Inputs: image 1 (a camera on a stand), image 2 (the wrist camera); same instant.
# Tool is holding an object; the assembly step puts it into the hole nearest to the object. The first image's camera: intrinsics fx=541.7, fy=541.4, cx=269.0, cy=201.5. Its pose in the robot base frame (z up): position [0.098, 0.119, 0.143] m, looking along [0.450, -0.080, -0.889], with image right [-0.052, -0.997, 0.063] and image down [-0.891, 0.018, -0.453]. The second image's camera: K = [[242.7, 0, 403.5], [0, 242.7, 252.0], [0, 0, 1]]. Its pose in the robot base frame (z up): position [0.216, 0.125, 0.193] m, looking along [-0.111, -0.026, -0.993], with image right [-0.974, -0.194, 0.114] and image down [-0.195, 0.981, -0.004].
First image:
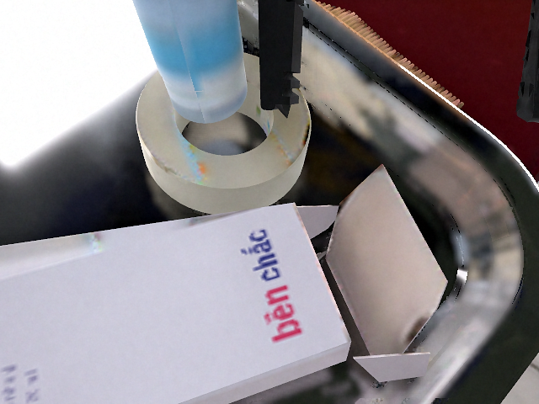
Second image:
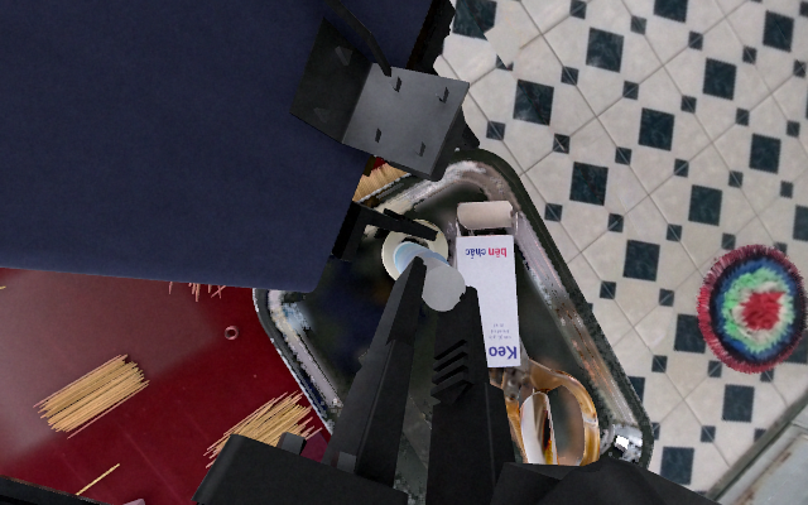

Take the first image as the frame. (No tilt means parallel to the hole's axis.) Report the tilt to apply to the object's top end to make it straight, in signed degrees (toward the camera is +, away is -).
-2°
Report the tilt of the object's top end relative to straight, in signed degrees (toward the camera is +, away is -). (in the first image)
+2°
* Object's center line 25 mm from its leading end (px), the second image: (413, 262)
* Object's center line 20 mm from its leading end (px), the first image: (196, 42)
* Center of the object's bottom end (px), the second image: (407, 256)
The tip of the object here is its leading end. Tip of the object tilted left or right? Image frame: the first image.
Right
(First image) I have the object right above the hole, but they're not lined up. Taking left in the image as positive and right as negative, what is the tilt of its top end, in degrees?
7°
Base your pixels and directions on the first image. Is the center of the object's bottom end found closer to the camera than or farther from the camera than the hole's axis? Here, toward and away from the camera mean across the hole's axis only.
Farther
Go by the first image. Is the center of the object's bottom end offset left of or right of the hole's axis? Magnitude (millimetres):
4.0 mm left
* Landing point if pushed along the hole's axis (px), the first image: (209, 97)
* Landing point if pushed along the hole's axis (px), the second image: (407, 256)
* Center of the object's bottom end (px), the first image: (209, 91)
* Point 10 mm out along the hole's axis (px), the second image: (418, 252)
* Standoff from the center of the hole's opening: 2.9 mm
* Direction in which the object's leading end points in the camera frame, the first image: [0.05, 0.41, 0.91]
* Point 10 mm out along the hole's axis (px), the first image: (224, 91)
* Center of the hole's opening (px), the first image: (224, 114)
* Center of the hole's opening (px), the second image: (415, 252)
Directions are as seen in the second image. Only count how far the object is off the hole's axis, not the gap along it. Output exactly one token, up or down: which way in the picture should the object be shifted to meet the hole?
up
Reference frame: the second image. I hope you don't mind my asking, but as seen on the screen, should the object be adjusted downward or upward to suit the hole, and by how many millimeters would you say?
Upward, 2.9 mm
